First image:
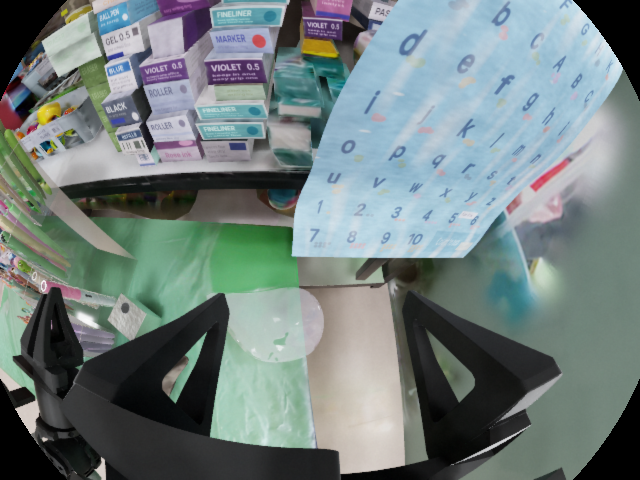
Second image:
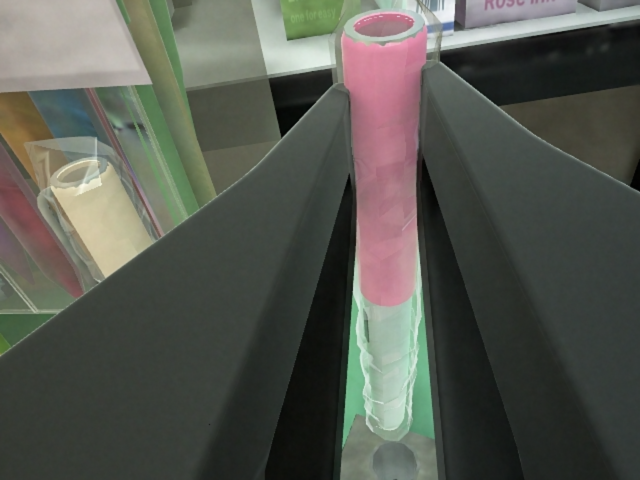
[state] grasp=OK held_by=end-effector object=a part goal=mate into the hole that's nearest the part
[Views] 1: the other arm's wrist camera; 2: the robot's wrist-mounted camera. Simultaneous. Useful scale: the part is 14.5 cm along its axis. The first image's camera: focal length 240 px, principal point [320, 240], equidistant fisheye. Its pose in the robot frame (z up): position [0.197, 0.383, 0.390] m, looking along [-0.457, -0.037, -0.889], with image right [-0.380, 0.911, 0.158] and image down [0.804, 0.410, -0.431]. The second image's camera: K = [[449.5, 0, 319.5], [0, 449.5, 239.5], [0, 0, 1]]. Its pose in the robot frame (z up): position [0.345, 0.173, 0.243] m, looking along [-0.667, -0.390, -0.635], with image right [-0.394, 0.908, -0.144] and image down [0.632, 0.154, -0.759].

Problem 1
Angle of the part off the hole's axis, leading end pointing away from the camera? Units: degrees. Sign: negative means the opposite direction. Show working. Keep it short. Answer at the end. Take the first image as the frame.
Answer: If it were straight, the part would be seen about 40° from end-on
It's seen about 38° from end-on
Its rear end leans 40 - 38 = 2° closer to the camera, so its leading end points farther from the camera
=> 2

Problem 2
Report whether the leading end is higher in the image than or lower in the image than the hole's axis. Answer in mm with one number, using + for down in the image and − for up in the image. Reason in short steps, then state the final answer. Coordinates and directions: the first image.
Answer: Leading end at [113, 302], hole at [125, 307]
Gap along the axis ≈ 31.9 mm
Pushed straight in, it lands at [125, 306]
Its miss has a component of 1.1 px up in the image
Scale that way ≈ 0.63 px/mm
Offset = 1.1 / 0.63 = 1.7 mm
=> -1.7

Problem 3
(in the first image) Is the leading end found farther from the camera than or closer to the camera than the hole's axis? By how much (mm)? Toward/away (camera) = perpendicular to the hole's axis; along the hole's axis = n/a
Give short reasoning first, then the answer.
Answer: The first image: leading end at [113, 302], hole at [125, 307]
The second image: leading end at [389, 418], hole at [394, 463]
Let g be the gap along the axis, d the offset away from the first image's camera, and s the offset downward in the first image
s ≈ -1.7 mm
In the first image it looks 19.6 mm out along the axis: 0.6 g + 0.8 d = 19.6
In the second image it looks -0.5 mm across the axis (right is positive): -1.0 d - 0.08 s = -0.5
Solving: g = 31.8 mm, d = 0.6 mm
=> farther, 0.6 mm
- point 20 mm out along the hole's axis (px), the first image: [118, 305]
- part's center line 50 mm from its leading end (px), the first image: [92, 298]
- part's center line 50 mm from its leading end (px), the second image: [388, 348]
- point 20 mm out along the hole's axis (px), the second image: [392, 439]
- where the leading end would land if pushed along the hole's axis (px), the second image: [392, 458]

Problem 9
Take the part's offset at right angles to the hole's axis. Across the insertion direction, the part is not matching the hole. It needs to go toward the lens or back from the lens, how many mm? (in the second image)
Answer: Toward the lens, 1.8 mm.

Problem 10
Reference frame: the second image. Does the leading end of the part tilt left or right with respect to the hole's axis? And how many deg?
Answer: left, 2 degrees

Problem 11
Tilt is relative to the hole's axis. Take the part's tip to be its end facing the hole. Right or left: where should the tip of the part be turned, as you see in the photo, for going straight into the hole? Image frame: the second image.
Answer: right
